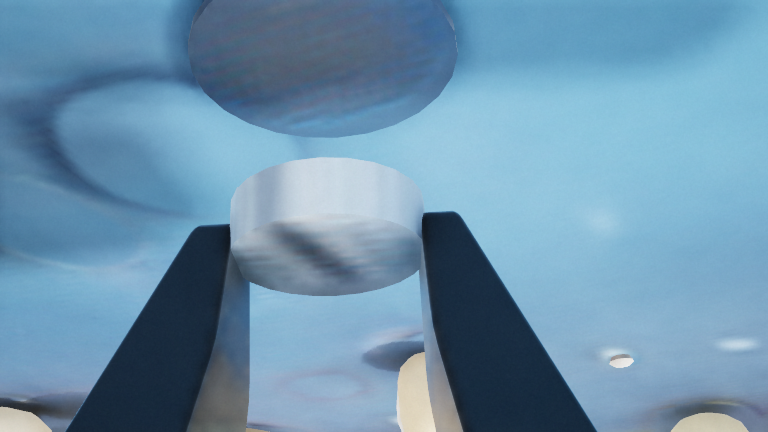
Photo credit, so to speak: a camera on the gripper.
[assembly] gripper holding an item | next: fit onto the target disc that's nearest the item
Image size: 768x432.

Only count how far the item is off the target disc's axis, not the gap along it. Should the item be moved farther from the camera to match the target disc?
No
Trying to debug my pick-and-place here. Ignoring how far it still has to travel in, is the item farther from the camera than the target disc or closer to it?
Farther
